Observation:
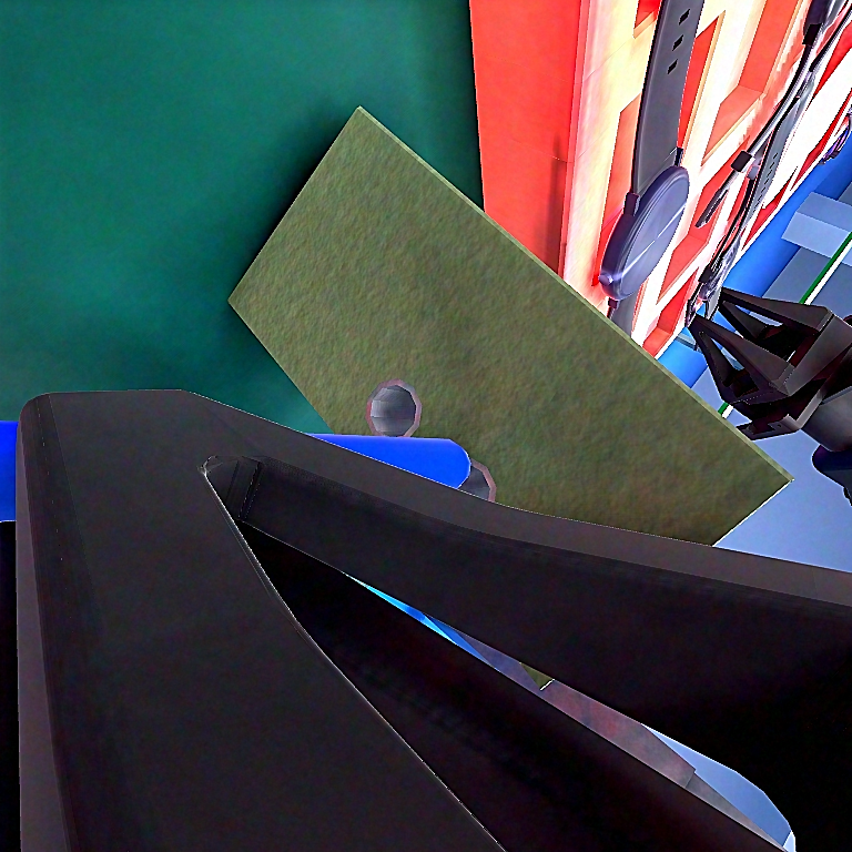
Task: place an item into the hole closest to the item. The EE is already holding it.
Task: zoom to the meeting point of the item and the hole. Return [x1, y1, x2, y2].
[370, 370, 560, 560]
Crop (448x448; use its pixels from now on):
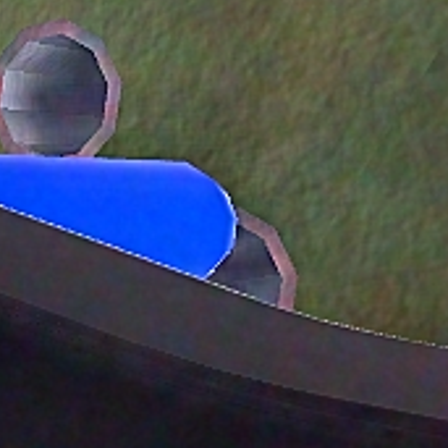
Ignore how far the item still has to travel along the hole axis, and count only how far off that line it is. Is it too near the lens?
Yes
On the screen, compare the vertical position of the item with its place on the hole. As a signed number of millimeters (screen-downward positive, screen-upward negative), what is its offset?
-4.1 mm
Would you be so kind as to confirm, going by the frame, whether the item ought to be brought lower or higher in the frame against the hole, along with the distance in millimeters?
Lower, 4.1 mm
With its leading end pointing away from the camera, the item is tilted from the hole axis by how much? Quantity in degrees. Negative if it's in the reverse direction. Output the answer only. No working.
-15
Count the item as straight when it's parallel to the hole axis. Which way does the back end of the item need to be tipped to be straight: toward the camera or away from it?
The back end needs to be tipped toward the camera.
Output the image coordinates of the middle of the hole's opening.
(218, 286)
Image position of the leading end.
(202, 225)
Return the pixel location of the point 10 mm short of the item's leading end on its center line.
(91, 226)
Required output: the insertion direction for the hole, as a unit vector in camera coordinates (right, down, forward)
[0.46, 0.04, 0.89]
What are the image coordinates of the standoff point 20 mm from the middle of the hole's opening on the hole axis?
(75, 310)
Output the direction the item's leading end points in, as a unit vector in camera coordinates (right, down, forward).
[0.67, 0.04, 0.74]
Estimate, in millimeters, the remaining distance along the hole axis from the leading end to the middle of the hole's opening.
9.0 mm
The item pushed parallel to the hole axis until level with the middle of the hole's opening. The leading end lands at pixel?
(256, 221)
